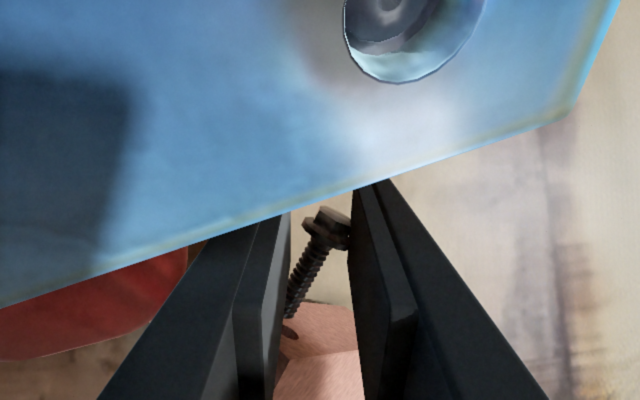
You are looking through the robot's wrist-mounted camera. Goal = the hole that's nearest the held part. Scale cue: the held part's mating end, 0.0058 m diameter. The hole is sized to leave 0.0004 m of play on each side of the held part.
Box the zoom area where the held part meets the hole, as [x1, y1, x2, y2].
[220, 180, 400, 360]
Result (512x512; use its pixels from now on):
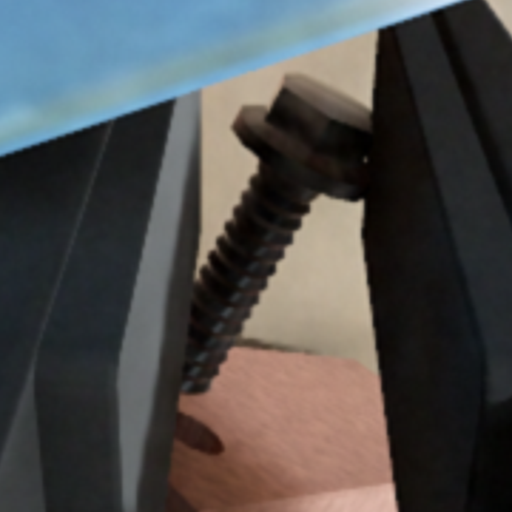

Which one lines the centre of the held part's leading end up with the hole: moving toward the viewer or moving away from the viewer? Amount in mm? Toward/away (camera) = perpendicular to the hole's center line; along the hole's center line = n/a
Toward, 2 mm

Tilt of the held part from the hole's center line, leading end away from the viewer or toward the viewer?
Away

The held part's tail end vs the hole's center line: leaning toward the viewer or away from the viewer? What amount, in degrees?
Toward, 12.9°
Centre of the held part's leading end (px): (178, 378)
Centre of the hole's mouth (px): (190, 431)
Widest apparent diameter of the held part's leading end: 67 px
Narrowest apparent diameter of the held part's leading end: 35 px
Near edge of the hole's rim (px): (184, 444)
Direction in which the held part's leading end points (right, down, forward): [-0.46, 0.86, 0.19]
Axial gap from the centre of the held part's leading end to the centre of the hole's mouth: 3 mm
